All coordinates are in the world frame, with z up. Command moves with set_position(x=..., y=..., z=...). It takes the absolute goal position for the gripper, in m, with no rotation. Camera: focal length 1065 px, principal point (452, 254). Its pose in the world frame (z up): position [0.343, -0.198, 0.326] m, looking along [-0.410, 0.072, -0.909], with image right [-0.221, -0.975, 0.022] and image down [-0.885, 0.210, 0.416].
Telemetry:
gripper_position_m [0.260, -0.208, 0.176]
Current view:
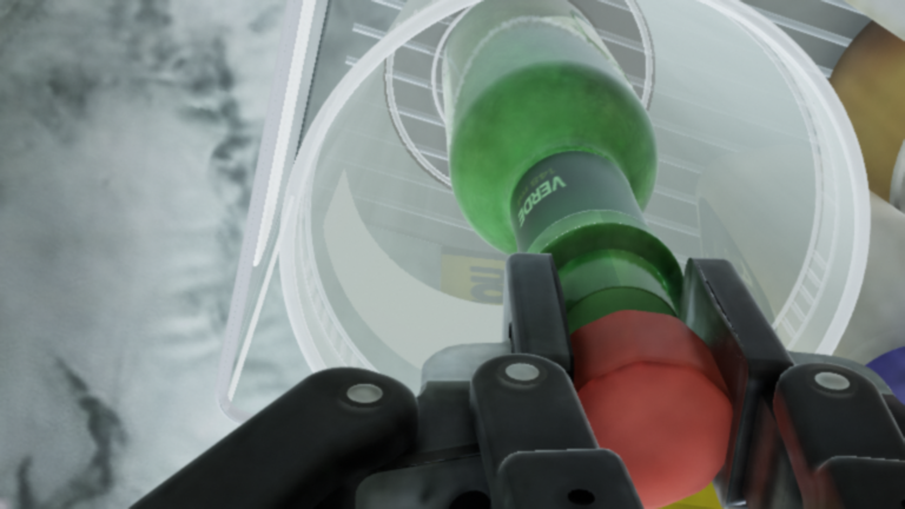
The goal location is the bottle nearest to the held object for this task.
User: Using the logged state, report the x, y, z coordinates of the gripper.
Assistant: [0.260, -0.208, 0.176]
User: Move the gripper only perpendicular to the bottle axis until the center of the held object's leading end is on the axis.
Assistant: set_position(x=0.258, y=-0.208, z=0.176)
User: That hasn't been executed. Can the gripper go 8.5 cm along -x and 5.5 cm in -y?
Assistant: set_position(x=0.175, y=-0.263, z=0.176)
